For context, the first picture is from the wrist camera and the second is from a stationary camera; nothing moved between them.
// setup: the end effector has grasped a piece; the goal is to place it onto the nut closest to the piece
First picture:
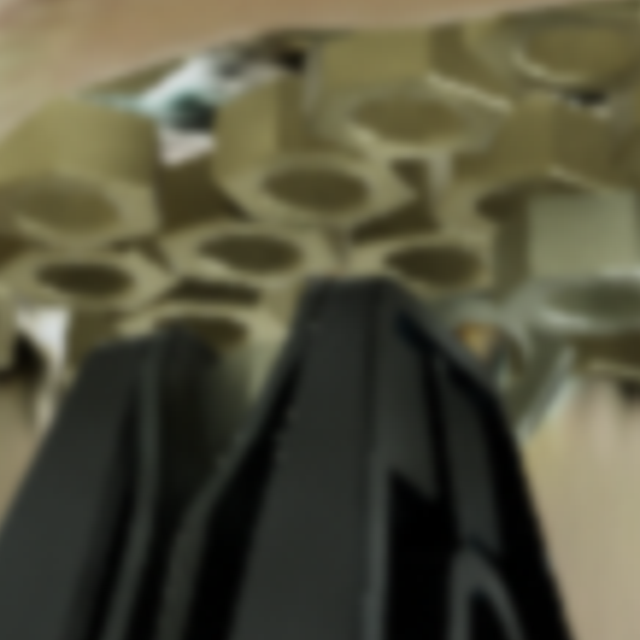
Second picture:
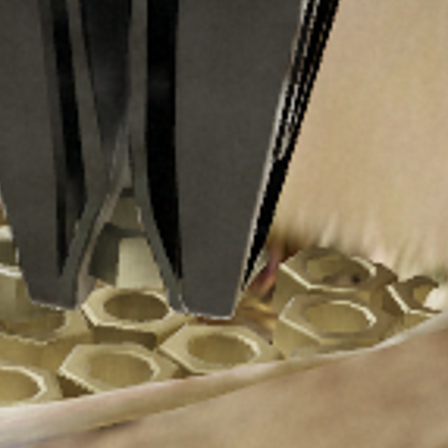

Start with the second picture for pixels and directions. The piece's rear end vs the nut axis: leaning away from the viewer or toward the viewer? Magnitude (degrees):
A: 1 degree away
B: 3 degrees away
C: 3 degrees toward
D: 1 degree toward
C
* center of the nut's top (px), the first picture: [314, 193]
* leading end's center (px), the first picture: [302, 376]
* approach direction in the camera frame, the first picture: [0.02, -0.83, 0.55]
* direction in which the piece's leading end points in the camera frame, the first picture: [0.02, -0.80, 0.60]
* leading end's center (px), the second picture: [132, 261]
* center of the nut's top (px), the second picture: [119, 367]
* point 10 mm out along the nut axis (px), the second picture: [134, 235]
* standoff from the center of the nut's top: 8 mm
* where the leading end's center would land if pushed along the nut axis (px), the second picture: [120, 369]
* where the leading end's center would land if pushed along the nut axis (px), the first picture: [309, 191]
